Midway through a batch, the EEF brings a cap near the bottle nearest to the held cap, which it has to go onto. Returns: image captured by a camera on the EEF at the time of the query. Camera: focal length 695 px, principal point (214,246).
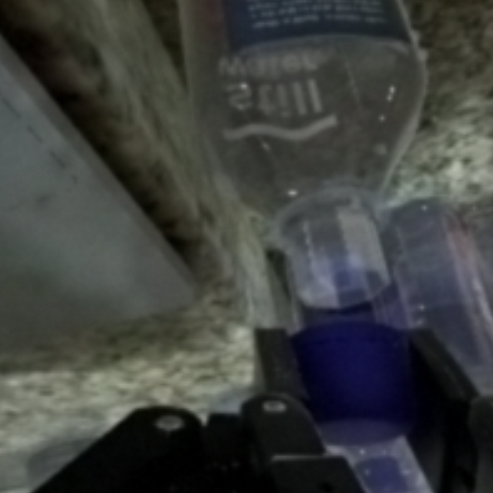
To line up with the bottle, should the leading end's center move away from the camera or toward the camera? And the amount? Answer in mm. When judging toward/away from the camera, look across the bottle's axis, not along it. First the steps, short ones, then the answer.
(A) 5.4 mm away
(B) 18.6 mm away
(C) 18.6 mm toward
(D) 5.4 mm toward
Leading end at (343,345), bottle at (343,288)
Gap along the axis ≈ 17.0 mm
Pushed straight on, it lands at (329,282)
Its miss has a component of 9.3 px toward the camera
Scale that way ≈ 1.73 px/mm
Offset = 9.3 / 1.73 = 5.4 mm
Answer: A
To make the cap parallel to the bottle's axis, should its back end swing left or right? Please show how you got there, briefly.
Leading end at (343,345)
20 mm back along its center line: (351,430)
If it were straight, that would be at (362,430)
The difference has a component of 10.2 px left
At about 4.58 px/mm, that's 10.2 / 4.58 = 2.2 mm
Its back end leans asin(2.2 / 20) = 6° that way, so its leading end points right
Answer: Right
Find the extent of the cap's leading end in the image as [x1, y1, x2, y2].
[281, 320, 407, 367]
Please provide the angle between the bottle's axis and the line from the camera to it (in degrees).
65°
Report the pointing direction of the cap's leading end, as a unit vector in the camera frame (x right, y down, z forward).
[0.00, -0.86, 0.50]
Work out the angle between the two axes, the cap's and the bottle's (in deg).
7°
